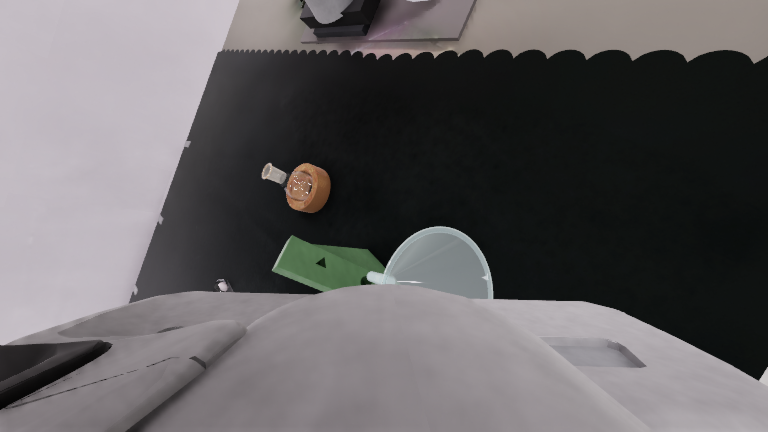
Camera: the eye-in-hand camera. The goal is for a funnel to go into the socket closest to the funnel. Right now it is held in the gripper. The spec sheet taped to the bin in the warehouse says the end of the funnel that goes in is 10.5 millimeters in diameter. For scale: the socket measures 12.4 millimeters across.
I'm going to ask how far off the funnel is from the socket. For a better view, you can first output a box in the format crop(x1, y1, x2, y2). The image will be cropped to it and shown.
crop(310, 220, 410, 320)
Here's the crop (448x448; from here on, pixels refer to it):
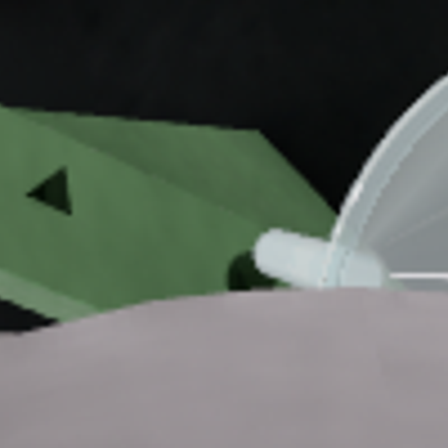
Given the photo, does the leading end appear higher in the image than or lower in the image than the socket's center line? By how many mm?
higher, 4.2 mm
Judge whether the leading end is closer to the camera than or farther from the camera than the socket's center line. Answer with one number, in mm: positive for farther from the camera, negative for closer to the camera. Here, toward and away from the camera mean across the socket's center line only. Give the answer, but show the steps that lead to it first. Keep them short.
Leading end at x=274, y=252, socket at x=251, y=279
Gap along the axis ≈ 3.2 mm
Pushed straight in, it lands at x=268, y=254
Its miss has a component of 22.0 px farther from the camera
Scale that way ≈ 3.94 px/mm
Offset = 22.0 / 3.94 = 5.6 mm
So: 5.6
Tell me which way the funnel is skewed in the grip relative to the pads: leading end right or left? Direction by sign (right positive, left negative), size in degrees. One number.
-28
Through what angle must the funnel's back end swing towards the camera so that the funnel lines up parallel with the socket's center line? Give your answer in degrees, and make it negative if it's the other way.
-7
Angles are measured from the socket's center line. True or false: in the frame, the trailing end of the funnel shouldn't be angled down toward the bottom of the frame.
True
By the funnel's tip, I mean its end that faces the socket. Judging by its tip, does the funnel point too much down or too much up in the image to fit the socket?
up
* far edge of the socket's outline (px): x=275, y=272
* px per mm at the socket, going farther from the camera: 4.0
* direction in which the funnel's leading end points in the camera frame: [-0.46, 0.08, 0.88]
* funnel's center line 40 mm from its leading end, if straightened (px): x=371, y=224
